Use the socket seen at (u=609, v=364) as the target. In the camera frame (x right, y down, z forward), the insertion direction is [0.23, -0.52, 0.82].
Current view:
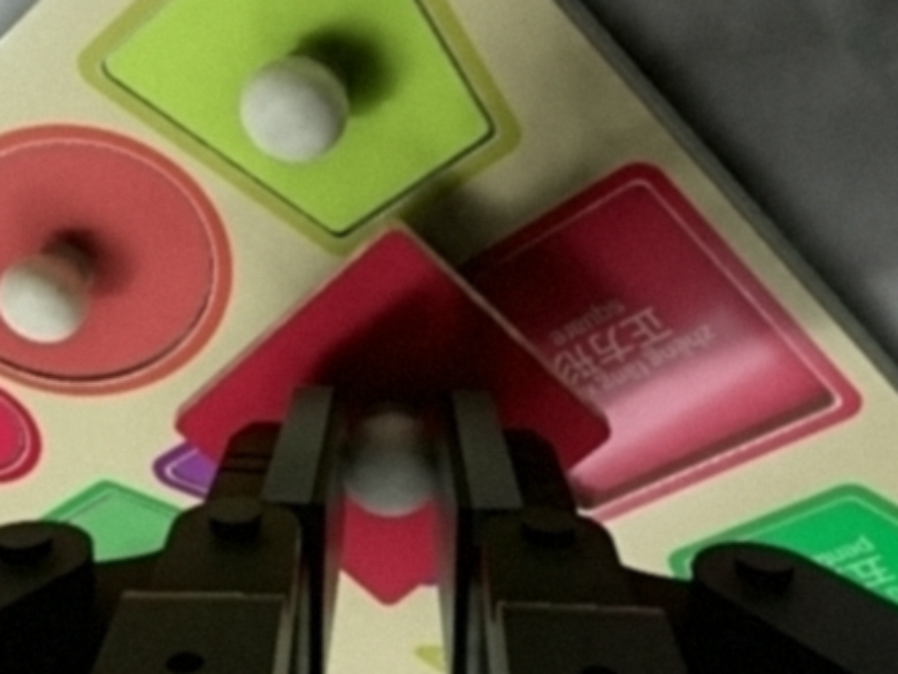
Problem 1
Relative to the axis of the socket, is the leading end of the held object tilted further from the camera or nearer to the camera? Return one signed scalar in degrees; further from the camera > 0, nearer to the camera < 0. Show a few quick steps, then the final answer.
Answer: Leading end at (391,416)
10 mm back along its center line: (390,460)
If it were straight, that would be at (374,471)
The difference has a component of 12.2 px nearer to the camera
At about 5.42 px/mm, that's 12.2 / 5.42 = 2.3 mm
Its tail end leans asin(2.3 / 10) = 13° that way, so its leading end points further from the camera
So: 13

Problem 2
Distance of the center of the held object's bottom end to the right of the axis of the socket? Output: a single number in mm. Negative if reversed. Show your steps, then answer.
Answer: Leading end at (391,416), socket at (609,364)
Gap along the axis ≈ 13.0 mm
Pushed straight in, it lands at (410,353)
Its miss has a component of 196.8 px to the left
Scale that way ≈ 7.17 px/mm
Offset = 196.8 / 7.17 = 27.4 mm
So: -27.4

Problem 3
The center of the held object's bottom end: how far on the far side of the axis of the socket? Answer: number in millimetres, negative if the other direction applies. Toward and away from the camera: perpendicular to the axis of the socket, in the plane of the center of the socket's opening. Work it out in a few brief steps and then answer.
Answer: Leading end at (391,416), socket at (609,364)
Gap along the axis ≈ 13.0 mm
Pushed straight in, it lands at (410,353)
Its miss has a component of 32.9 px further from the camera
Scale that way ≈ 5.33 px/mm
Offset = 32.9 / 5.33 = 6.2 mm
So: 6.2

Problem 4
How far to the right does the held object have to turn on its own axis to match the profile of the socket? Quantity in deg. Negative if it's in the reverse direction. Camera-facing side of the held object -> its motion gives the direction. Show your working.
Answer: Across its leading end, its midline runs from (278,316) to (497,511)
Matched to the socket, that would run from (283,312) to (493,514)
So it's rolled about 2° to the left
So: 2

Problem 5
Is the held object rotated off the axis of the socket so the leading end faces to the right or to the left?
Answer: left

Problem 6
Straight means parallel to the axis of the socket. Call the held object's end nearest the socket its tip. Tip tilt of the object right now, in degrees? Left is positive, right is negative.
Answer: +10°

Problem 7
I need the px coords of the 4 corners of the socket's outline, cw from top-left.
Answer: (391,327), (640,178), (843,403), (584,515)

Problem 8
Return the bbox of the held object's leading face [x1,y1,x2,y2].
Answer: [171, 213, 613, 595]

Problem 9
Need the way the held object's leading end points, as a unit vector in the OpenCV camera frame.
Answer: [0.03, -0.35, 0.94]

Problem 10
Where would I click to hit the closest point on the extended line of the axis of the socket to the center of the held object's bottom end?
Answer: (603,431)
